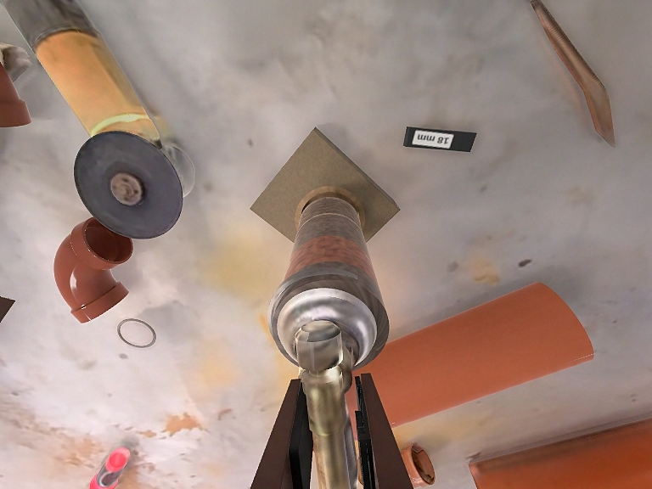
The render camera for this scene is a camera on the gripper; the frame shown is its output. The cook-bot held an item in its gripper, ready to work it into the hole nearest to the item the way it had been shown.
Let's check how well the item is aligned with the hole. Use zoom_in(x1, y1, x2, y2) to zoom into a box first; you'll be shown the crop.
zoom_in(200, 130, 480, 410)
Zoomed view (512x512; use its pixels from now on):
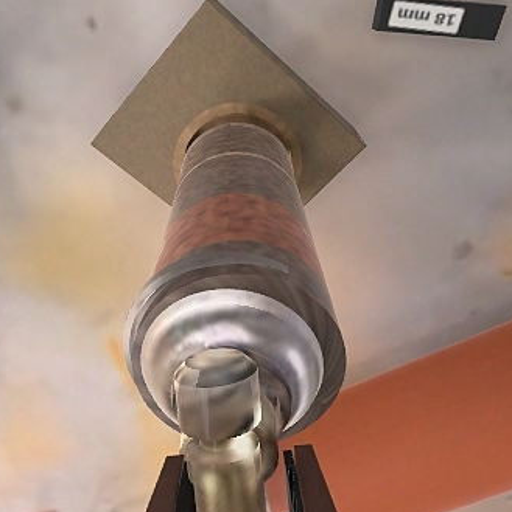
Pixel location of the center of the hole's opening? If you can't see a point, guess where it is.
(237, 166)
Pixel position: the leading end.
(236, 177)
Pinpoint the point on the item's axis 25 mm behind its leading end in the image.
(237, 192)
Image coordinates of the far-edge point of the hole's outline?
(237, 214)
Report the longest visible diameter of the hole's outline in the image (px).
108 px
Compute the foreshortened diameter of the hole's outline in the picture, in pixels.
101 px
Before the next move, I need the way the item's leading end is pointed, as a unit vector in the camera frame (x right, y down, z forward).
[0.01, -0.39, 0.92]
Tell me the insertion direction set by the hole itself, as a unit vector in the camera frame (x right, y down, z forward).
[0.01, -0.42, 0.91]
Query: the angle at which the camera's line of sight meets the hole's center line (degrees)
20°
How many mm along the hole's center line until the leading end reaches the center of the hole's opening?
Unclear at this size: about 27 to 63 mm. A closer look would settle it.
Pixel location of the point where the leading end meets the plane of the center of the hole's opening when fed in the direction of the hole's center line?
(236, 157)
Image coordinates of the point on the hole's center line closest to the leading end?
(237, 186)
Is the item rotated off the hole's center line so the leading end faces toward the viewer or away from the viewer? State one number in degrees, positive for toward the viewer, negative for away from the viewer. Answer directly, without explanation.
-2
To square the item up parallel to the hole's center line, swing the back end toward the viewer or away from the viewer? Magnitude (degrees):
away, 2°
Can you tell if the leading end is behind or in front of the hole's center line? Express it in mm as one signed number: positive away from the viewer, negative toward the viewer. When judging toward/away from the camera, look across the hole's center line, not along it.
-6.1
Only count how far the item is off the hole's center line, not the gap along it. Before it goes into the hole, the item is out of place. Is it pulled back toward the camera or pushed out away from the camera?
Pulled back
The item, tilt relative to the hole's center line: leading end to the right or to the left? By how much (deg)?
0°
